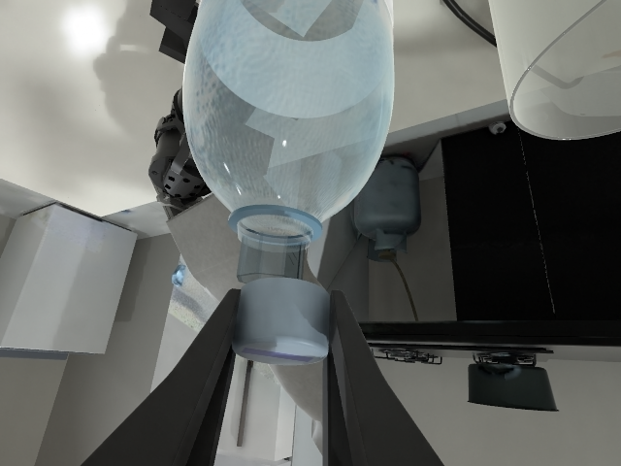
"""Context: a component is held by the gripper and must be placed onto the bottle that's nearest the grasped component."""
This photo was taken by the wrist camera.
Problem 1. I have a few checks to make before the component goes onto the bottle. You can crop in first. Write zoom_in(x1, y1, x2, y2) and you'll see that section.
zoom_in(180, 230, 380, 430)
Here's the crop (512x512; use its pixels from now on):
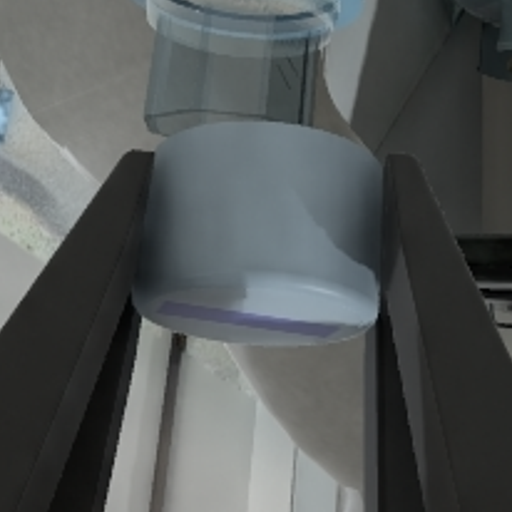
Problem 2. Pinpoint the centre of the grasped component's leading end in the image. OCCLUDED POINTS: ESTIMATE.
(268, 173)
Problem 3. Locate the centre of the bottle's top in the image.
(228, 132)
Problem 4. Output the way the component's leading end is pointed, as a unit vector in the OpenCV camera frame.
[0.04, -0.83, 0.56]
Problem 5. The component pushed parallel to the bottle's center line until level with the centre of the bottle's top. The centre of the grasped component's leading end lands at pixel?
(272, 128)
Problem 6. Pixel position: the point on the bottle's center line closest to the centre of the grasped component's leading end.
(223, 176)
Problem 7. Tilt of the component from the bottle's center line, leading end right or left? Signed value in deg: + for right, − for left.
0
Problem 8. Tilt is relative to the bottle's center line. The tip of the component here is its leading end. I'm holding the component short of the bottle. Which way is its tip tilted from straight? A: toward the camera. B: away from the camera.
B
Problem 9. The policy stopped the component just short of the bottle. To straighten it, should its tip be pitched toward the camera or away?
Its tip should be pitched toward the camera.
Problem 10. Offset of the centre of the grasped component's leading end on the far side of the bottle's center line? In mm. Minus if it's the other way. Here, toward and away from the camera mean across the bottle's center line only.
-4.4
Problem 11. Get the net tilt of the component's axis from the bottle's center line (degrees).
13
